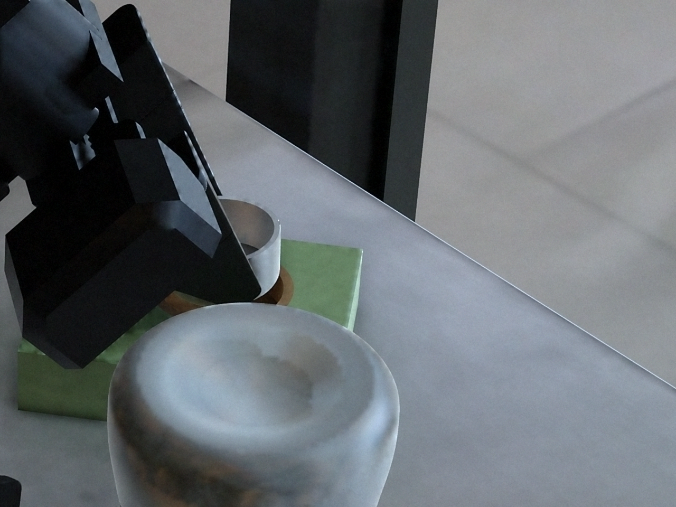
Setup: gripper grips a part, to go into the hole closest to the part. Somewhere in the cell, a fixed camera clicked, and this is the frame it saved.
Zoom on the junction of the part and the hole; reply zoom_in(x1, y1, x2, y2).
zoom_in(110, 180, 340, 410)
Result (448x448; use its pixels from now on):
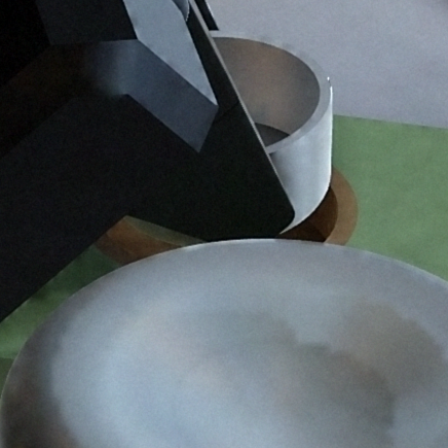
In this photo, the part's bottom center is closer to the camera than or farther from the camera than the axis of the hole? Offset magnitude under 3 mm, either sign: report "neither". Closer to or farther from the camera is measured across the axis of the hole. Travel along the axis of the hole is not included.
neither
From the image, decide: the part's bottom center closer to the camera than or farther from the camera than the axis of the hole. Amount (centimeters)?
Closer, 0.02 cm
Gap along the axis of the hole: 0.40 cm
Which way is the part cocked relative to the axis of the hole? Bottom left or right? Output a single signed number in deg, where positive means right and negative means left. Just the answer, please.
+5
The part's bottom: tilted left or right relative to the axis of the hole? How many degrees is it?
Right, 5°
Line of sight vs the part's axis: 53°
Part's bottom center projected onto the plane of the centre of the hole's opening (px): (217, 205)
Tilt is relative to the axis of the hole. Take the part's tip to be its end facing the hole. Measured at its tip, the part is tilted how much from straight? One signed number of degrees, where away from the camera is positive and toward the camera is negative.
+2°
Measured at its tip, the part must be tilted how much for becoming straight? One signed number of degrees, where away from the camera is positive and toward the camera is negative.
-2°
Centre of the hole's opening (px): (216, 204)
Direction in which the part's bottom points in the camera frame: [0.02, 0.80, 0.60]
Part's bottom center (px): (218, 186)
